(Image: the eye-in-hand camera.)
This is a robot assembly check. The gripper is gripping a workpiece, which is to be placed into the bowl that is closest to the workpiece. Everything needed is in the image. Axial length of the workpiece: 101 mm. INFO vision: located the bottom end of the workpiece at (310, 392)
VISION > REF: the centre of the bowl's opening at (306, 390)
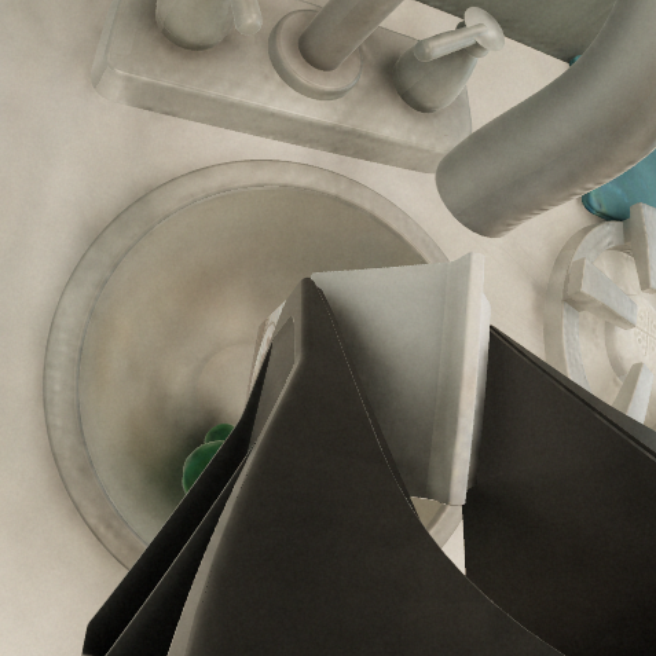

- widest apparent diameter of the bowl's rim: 415 px
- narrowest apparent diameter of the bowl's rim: 393 px
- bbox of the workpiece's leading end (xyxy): [238, 321, 377, 458]
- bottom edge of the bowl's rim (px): (323, 594)
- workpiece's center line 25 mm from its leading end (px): (331, 390)
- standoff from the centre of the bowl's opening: 7 mm
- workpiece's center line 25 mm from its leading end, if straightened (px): (350, 389)
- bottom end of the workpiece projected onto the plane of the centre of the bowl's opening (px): (301, 392)
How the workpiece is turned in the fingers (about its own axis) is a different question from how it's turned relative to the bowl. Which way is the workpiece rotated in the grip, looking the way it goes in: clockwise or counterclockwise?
counterclockwise
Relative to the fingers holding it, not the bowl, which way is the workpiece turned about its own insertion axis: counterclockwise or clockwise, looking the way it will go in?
Counterclockwise
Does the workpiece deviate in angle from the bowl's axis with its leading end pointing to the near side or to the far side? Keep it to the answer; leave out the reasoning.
far side
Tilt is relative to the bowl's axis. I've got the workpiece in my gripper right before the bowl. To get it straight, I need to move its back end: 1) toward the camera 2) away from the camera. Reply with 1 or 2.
2
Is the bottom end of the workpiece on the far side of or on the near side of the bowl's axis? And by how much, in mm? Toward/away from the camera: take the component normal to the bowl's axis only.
near side, 2 mm
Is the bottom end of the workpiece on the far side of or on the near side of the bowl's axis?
near side
